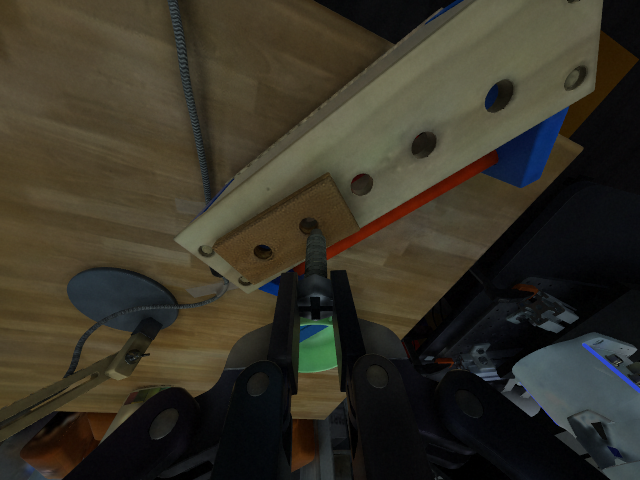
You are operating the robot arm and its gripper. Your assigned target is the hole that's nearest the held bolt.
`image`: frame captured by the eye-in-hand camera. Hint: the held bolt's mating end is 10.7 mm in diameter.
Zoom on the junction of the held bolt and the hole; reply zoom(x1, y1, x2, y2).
zoom(270, 200, 370, 300)
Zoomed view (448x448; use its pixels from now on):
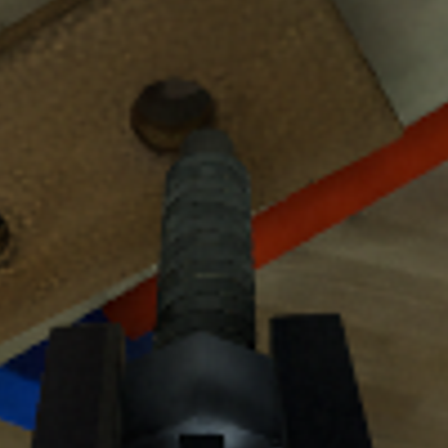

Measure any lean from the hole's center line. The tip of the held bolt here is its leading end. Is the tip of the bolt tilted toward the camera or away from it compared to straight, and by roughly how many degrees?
Toward the camera, 5°

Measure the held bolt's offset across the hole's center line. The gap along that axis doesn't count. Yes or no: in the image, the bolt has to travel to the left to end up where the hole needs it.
Yes

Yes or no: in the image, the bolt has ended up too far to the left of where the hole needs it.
No

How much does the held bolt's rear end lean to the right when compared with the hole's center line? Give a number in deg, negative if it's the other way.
-4

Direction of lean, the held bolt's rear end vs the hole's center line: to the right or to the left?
left
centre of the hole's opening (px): (174, 118)
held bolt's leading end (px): (207, 148)
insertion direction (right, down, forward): [-0.07, -0.55, 0.83]
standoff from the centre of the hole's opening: 7.9 mm
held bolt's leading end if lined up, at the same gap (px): (175, 148)
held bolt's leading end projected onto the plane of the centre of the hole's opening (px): (204, 119)
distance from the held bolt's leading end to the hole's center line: 4.3 mm
